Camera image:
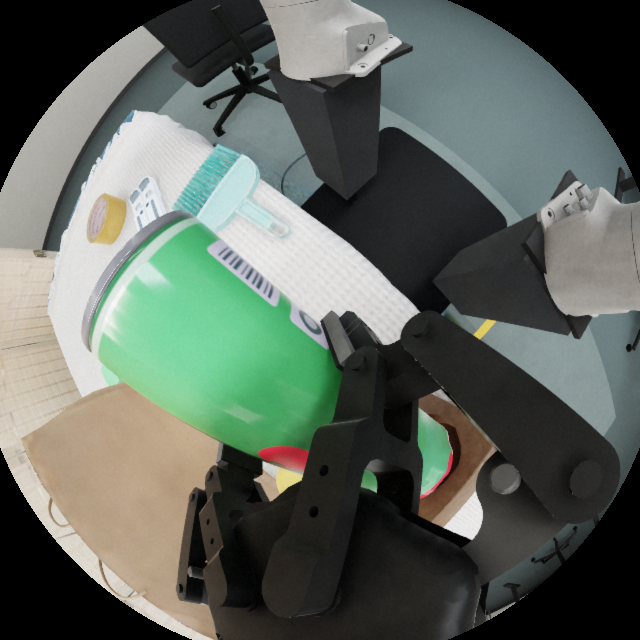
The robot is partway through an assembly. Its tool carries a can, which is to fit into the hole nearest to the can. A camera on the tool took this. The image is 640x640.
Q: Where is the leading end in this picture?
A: [410, 458]
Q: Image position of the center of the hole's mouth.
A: [420, 453]
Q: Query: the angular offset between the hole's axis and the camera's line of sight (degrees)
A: 29 degrees
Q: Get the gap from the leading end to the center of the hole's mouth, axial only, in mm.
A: 16.2 mm
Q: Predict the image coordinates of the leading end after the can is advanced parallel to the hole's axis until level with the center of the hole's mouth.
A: [418, 462]
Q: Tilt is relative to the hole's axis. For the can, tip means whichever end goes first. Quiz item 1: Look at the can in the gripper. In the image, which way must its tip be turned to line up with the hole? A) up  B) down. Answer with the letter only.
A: B
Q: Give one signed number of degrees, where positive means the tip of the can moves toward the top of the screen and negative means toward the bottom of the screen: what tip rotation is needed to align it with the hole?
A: -2
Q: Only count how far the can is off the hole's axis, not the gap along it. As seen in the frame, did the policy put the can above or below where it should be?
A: Below
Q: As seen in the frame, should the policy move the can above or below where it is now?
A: Above
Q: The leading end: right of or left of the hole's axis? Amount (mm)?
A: left, 3.3 mm
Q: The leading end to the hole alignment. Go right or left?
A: right
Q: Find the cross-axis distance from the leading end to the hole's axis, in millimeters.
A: 8.2 mm
